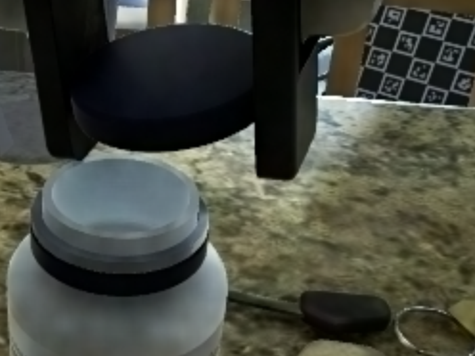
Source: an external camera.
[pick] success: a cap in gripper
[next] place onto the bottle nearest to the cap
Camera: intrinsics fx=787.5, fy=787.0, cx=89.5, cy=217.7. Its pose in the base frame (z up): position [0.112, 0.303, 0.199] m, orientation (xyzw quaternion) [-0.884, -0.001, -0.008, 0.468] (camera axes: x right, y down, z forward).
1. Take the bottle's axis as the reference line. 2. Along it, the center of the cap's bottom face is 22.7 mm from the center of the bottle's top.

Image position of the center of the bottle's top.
(120, 192)
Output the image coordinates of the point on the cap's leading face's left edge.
(74, 107)
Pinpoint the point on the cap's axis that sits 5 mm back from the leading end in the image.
(169, 73)
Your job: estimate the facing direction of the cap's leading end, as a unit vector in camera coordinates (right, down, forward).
[0.18, 0.78, 0.60]
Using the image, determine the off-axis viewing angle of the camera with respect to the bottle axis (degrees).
58
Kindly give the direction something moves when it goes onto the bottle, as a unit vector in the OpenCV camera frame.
[-0.02, 0.83, 0.56]
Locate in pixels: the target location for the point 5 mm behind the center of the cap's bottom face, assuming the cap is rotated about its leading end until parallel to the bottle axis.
(174, 72)
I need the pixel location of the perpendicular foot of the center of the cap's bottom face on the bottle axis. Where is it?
(125, 93)
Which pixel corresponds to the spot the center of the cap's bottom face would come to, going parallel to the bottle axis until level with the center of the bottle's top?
(164, 195)
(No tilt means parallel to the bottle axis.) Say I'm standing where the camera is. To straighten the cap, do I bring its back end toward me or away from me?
Away
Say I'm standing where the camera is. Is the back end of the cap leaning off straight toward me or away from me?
Toward
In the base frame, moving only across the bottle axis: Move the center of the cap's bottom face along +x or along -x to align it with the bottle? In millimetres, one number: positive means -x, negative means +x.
+9.1
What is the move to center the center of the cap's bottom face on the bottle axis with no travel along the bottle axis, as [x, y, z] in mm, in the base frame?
[-9.1, 1.0, 0.0]
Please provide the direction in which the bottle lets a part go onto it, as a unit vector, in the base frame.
[0.00, 0.00, -1.00]
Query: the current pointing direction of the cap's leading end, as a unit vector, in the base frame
[0.19, 0.06, -0.98]
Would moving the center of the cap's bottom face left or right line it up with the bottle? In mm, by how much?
9.2 mm left
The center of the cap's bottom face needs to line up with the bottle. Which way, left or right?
left
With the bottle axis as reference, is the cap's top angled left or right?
left
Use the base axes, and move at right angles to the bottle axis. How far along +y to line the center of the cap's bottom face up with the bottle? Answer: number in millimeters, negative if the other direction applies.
+1.0
